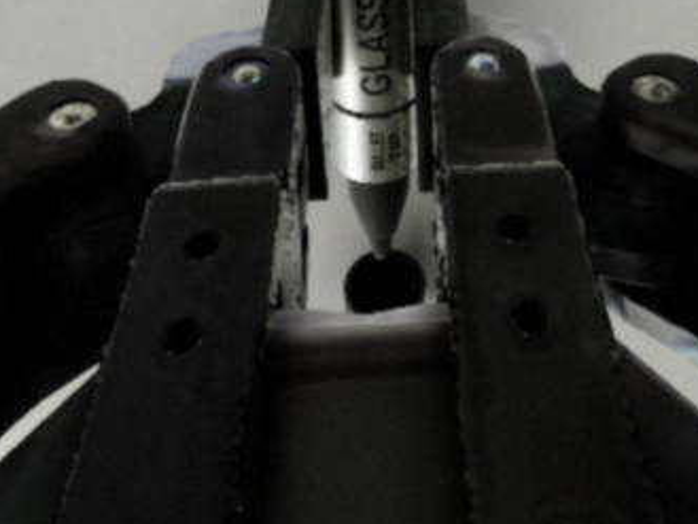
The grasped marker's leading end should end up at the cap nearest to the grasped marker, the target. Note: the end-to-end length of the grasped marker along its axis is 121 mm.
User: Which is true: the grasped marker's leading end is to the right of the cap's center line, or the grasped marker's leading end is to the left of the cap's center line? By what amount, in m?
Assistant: 0.0005 m left

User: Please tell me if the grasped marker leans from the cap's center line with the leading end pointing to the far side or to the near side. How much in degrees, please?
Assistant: 3° to the near side

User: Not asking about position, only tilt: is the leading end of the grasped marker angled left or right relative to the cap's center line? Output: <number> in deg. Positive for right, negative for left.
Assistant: 0

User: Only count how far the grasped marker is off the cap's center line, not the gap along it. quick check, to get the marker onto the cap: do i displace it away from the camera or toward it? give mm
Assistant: away from the camera, 8.2 mm

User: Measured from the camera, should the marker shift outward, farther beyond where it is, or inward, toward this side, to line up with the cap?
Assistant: Outward
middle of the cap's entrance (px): (385, 284)
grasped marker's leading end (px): (381, 256)
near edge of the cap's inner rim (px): (386, 318)
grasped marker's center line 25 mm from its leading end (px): (376, 141)
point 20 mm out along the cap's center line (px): (381, 206)
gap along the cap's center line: 0.0177 m
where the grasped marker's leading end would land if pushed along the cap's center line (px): (384, 326)
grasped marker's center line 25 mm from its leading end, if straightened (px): (375, 147)
